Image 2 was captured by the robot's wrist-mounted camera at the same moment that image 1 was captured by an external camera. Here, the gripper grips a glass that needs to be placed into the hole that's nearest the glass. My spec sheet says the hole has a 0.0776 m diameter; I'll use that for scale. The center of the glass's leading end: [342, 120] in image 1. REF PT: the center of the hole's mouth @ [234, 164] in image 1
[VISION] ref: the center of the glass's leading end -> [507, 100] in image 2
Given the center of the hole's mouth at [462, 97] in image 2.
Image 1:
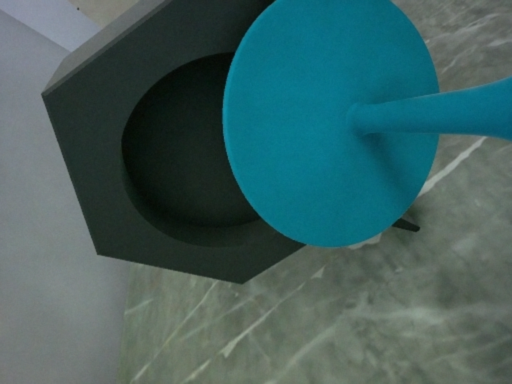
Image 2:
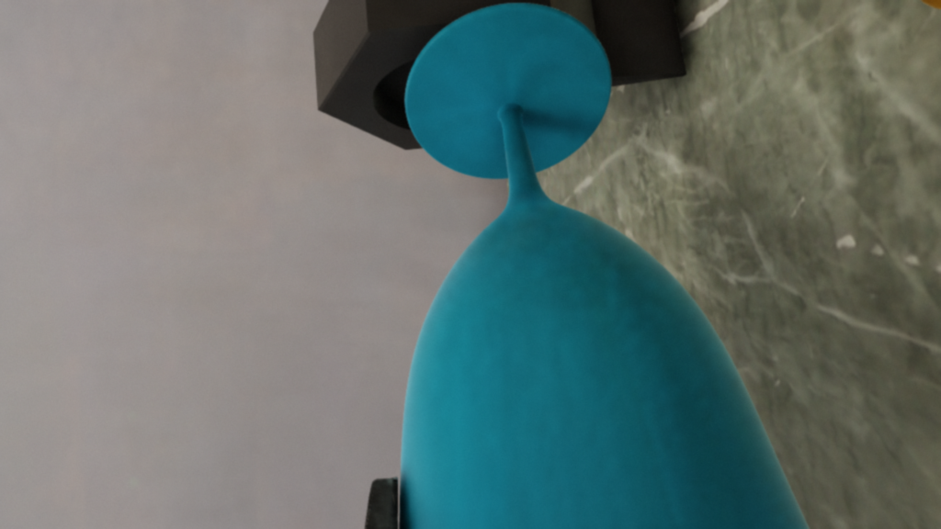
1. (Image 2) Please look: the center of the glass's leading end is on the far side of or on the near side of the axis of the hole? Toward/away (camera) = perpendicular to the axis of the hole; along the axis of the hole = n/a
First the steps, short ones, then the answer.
Image 2: leading end at [507, 100], hole at [462, 97]
Image 1: leading end at [342, 120], hole at [234, 164]
Let g be the gap along the axis, d the offset away from image 2's camera, and s the offset to the right in image 2
s ≈ 17.7 mm
In image 2 it looks 3.0 mm out along the axis: 0.9 g + 0.44 d - 0.02 s = 3.0
In image 1 it looks 34.5 mm across the axis (right is positive): -0.65 d + 0.76 s = 34.5
Solving: g = 19.6 mm, d = -32.4 mm
Final answer: Near side
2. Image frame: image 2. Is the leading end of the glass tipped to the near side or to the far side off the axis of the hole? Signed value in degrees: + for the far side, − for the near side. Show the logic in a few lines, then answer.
If it were straight, the glass would be seen about 65° from end-on
It's seen about 37° from end-on
Its rear end leans 65 - 37 = 28° to the near side, so its leading end points to the far side
Final answer: 28
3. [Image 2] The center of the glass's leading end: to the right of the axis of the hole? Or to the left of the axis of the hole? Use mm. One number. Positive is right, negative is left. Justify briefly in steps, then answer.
Leading end at [507, 100], hole at [462, 97]
Gap along the axis ≈ 19.6 mm
Pushed straight in, it lands at [501, 52]
Its miss has a component of 43.7 px right
Scale that way ≈ 2.47 px/mm
Offset = 43.7 / 2.47 = 17.7 mm
Final answer: 17.7
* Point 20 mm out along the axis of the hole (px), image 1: [246, 195]
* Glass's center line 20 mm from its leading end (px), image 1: [391, 117]
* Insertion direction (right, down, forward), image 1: [-0.23, -0.55, 0.80]
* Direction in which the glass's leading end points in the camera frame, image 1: [-0.41, -0.12, 0.90]
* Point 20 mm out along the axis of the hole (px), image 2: [467, 140]
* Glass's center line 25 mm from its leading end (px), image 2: [516, 145]
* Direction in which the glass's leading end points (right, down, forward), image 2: [-0.08, -0.79, 0.61]
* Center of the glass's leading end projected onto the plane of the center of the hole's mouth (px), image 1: [319, 97]
